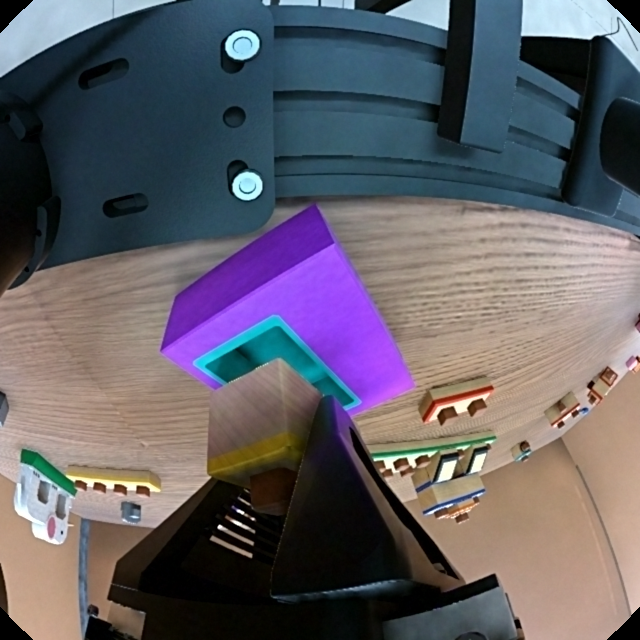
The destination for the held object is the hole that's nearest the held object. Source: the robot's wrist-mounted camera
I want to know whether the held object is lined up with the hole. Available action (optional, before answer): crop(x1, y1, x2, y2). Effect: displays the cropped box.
crop(140, 220, 420, 500)
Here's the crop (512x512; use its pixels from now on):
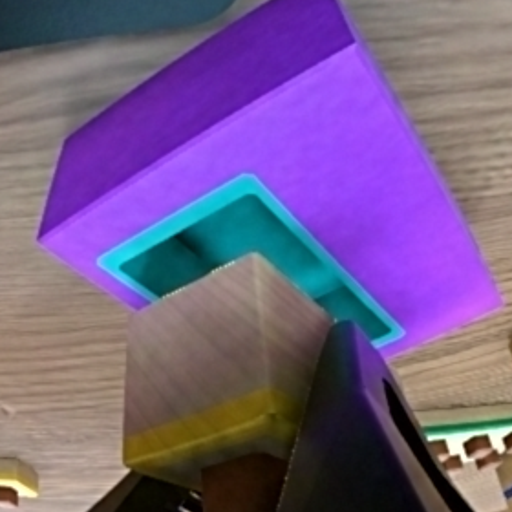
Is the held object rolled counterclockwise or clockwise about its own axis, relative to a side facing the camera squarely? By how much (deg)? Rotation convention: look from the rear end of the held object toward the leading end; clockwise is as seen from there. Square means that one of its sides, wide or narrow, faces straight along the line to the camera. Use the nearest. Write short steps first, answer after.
Across its leading end, its midline runs from [224, 373] to [342, 322]
Square to the camera, that would run from [210, 357] to [350, 339]
So it's rolled about 30° counterclockwise
Answer: Counterclockwise, 30°
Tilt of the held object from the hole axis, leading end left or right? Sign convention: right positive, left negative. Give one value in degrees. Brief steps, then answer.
Leading end at [280, 349]
20 mm back along its center line: [292, 431]
If it were straight, that would be at [293, 432]
The difference has a component of 0.9 px left
At about 4.97 px/mm, that's 0.9 / 4.97 = 0.2 mm
Its rear end leans asin(0.2 / 20) = 1° that way, so its leading end points right
Answer: +1
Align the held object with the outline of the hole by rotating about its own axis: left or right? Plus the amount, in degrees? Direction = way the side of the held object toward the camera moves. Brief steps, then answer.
Across its leading end, its midline runs from [224, 373] to [342, 322]
Matched to the hole, that would run from [224, 372] to [342, 322]
So it's rolled about 1° left
Answer: Right, 1°
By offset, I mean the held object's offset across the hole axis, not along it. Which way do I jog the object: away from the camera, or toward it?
away
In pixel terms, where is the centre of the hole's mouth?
[271, 306]
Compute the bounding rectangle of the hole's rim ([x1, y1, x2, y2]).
[115, 190, 393, 377]
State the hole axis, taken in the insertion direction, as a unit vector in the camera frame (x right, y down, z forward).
[-0.18, -0.67, 0.72]
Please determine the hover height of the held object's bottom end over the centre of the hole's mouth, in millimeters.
13.5 mm
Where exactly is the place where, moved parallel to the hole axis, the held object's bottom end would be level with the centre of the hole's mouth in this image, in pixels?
[273, 300]
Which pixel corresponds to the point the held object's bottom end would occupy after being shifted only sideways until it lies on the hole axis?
[278, 354]
